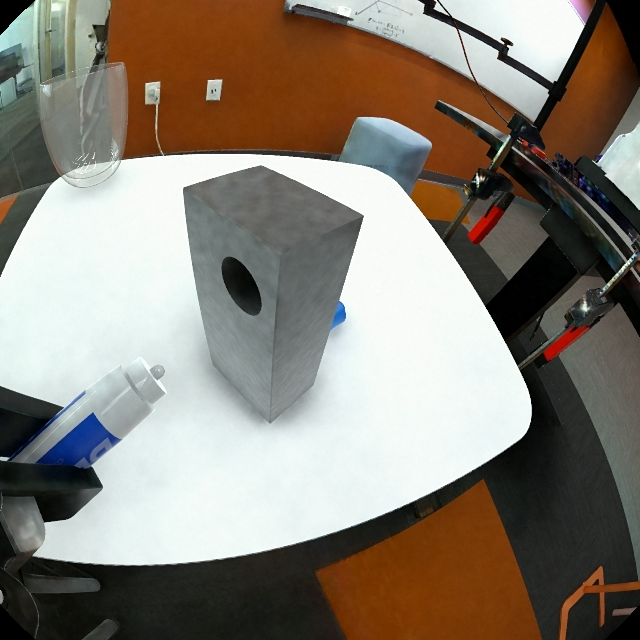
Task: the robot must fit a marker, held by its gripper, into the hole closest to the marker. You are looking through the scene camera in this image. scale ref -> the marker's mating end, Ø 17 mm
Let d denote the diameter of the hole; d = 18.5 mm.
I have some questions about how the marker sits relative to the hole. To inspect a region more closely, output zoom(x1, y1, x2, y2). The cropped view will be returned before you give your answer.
zoom(0, 180, 390, 570)
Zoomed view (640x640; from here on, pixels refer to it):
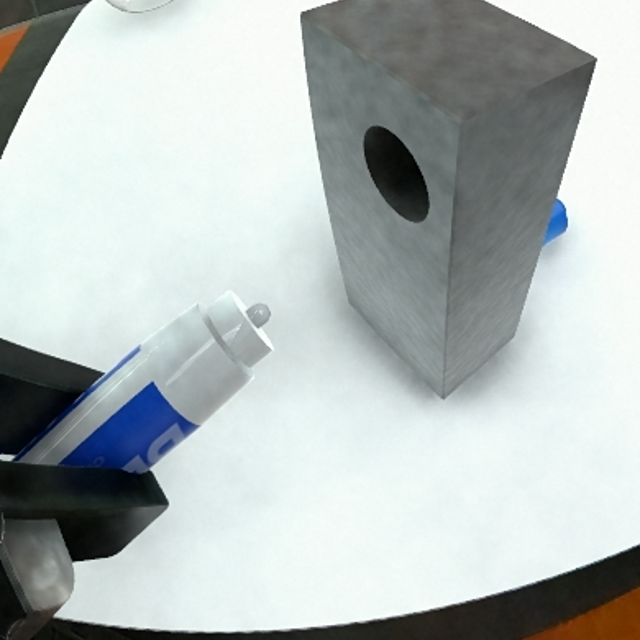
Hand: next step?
Swing the marker's rear end 3 degrees up in the image and 8 degrees closer to the camera, pivoting on its leading end. Move the marker 0.0075 m up in the image and 0.0089 m closer to the camera. Then slide it straight in.
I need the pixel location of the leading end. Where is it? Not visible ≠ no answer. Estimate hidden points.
(268, 307)
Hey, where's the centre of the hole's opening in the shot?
(394, 175)
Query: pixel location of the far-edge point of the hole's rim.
(377, 188)
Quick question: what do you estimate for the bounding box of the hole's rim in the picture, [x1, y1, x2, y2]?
[363, 125, 429, 222]
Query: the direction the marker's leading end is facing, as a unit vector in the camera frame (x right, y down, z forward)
[0.70, -0.56, 0.45]
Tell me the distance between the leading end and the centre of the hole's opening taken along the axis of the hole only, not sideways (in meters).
0.0289
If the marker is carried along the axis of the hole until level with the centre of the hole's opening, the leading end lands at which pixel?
(397, 222)
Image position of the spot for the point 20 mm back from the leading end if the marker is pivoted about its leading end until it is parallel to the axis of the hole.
(174, 373)
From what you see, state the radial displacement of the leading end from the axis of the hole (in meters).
0.0116
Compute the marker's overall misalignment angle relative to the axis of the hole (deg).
9
